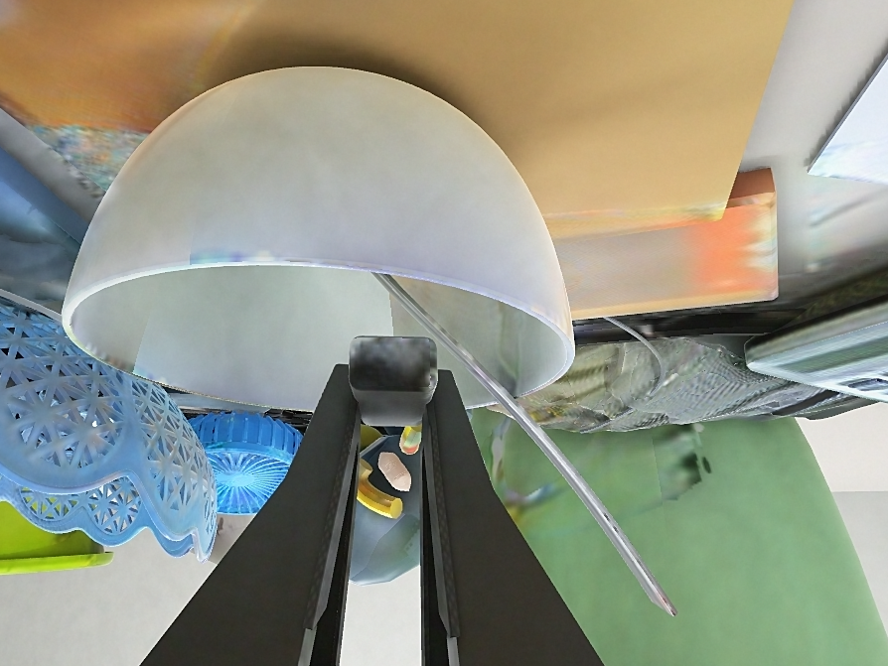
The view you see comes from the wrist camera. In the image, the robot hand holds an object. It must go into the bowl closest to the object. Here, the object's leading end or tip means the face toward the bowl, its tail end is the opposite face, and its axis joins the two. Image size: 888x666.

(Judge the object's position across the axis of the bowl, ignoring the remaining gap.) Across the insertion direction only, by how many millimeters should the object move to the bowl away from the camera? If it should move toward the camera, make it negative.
+15.0 mm
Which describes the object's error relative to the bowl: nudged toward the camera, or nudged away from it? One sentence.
It's nudged toward the camera.
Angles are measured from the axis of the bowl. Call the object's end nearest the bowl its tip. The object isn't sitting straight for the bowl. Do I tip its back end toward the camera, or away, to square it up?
Toward
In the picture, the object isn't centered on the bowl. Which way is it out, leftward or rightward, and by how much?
Rightward, 13.3 mm
